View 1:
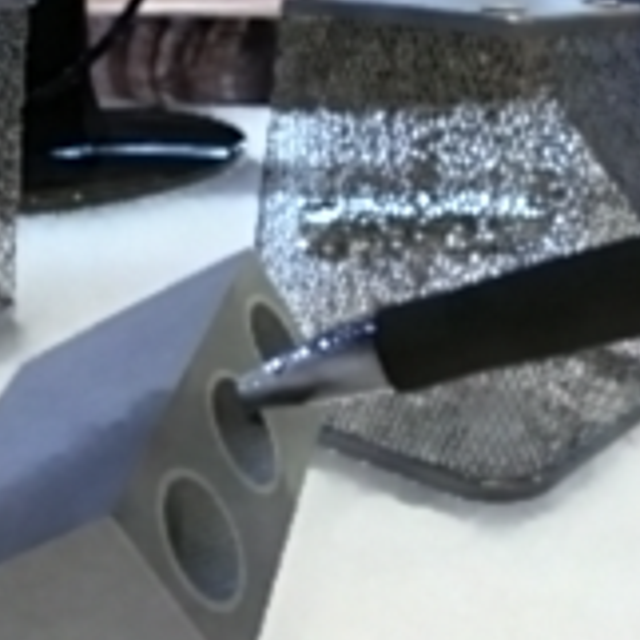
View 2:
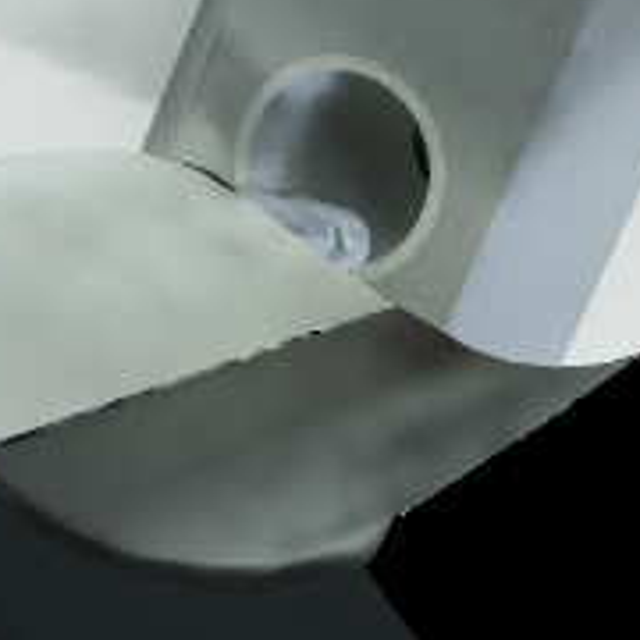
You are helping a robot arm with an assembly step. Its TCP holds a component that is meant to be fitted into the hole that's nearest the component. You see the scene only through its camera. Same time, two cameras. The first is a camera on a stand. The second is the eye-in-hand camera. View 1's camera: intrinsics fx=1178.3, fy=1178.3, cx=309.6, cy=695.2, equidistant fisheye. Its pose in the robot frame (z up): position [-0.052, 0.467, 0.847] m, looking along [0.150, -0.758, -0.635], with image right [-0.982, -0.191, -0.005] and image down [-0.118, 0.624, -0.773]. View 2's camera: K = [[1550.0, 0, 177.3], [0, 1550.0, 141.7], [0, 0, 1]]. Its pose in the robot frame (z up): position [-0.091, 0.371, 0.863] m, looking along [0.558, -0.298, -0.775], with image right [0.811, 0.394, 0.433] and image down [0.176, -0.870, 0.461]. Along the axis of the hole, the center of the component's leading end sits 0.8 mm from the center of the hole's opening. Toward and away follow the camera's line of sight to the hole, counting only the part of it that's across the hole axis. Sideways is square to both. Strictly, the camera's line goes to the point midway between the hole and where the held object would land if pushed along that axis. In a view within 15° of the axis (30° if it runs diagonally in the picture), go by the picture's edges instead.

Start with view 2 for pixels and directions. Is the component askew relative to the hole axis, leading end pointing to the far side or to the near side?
Near side

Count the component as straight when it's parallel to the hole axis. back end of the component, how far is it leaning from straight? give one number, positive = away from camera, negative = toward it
+4.5°

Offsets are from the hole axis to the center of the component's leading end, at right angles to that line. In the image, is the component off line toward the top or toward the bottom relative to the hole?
Toward the bottom

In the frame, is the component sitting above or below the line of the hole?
Below

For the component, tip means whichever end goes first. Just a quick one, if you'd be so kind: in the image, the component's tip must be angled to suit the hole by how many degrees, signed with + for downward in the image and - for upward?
-4.9°

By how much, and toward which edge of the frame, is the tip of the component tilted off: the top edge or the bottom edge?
4.9° toward the bottom edge
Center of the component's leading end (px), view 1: [245, 394]
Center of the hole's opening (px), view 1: [244, 431]
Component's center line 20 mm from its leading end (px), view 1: [395, 350]
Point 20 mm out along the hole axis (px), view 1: [389, 370]
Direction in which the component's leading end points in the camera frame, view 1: [-0.91, 0.17, 0.38]
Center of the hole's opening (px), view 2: [335, 169]
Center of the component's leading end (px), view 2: [344, 239]
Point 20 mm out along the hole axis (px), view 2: [197, 195]
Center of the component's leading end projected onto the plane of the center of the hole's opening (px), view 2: [348, 238]
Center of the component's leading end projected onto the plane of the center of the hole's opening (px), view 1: [239, 396]
